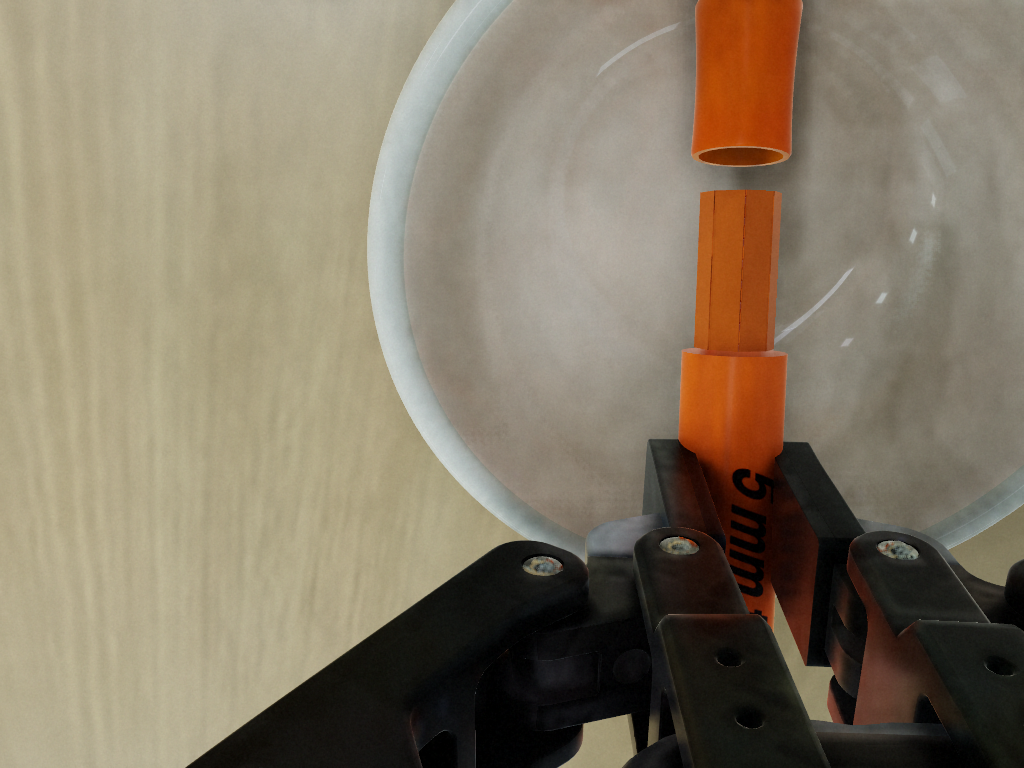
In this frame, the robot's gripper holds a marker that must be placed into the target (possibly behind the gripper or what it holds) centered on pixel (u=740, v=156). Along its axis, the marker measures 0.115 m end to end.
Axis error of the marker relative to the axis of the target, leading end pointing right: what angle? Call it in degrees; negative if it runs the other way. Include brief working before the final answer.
Leading end at x=740, y=192
50 mm back along its center line: x=727, y=481
If it were straight, that would be at x=725, y=486
The difference has a component of 2.3 px right
At about 5.93 px/mm, that's 2.3 / 5.93 = 0.4 mm
Its tail end leans asin(0.4 / 50) = 0° that way
Answer: 0
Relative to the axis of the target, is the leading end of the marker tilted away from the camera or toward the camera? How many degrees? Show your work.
If it were straight, the marker would be seen about 80° from end-on
It's seen about 86° from end-on
Its tail end leans 86 - 80 = 6° away from the camera, so its leading end points toward the camera
Answer: 6 deg toward
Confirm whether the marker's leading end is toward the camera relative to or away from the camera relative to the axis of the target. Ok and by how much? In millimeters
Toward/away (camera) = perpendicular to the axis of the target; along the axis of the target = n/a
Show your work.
Leading end at x=740, y=192, target at x=740, y=156
Gap along the axis ≈ 8.4 mm
Pushed straight in, it lands at x=743, y=142
Its miss has a component of 14.1 px toward the camera
Scale that way ≈ 1.3 px/mm
Offset = 14.1 / 1.3 = 10.8 mm
Answer: 10.8 mm toward
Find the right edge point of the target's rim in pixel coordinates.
x=783, y=156
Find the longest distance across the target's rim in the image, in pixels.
85
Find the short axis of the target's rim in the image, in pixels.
18
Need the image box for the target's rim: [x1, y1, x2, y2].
[698, 147, 783, 165]
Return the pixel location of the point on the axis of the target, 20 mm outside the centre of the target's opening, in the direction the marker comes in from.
x=734, y=267
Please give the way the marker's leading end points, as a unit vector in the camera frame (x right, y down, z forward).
[0.02, -0.99, -0.13]
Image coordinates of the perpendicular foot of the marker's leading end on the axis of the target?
x=738, y=203
